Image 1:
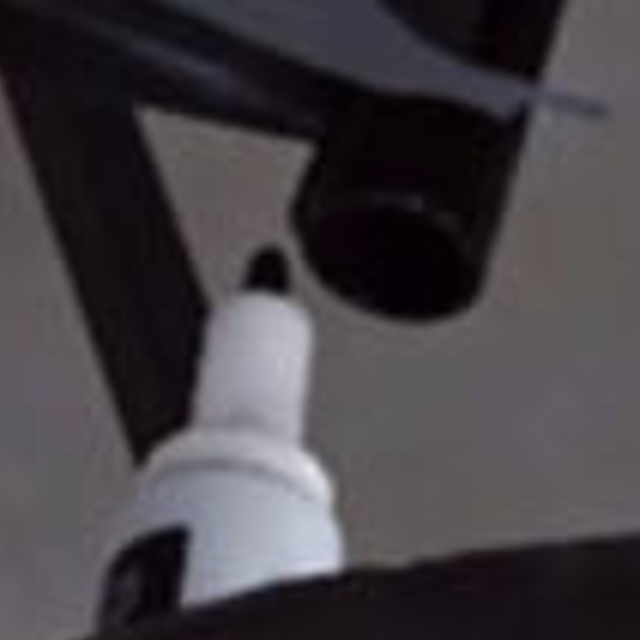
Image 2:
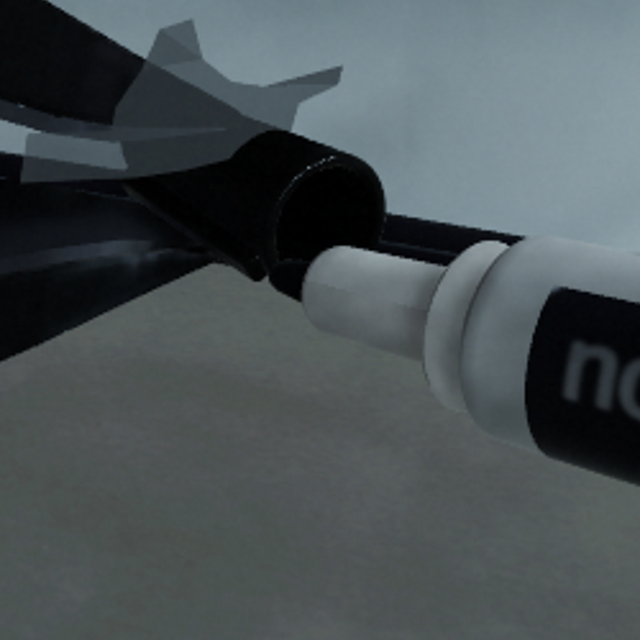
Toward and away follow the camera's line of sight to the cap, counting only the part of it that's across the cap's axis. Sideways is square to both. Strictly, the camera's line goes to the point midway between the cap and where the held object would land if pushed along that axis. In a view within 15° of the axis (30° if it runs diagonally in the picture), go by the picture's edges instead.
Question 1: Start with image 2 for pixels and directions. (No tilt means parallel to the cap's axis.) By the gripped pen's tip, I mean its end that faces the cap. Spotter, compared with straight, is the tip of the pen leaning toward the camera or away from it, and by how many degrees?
Toward the camera, 2°

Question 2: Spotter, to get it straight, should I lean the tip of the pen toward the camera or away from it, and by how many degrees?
Away from the camera, 2°

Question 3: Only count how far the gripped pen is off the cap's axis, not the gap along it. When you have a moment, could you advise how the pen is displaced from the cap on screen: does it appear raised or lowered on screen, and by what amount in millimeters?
Lowered, 6.3 mm

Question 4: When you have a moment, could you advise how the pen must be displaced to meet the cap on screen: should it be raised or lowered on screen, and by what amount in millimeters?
Raised, 6.3 mm

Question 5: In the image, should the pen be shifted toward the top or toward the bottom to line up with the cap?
Toward the top

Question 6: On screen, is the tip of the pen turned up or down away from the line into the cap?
down

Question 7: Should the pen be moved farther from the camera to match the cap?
Yes

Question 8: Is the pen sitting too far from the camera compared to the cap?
No
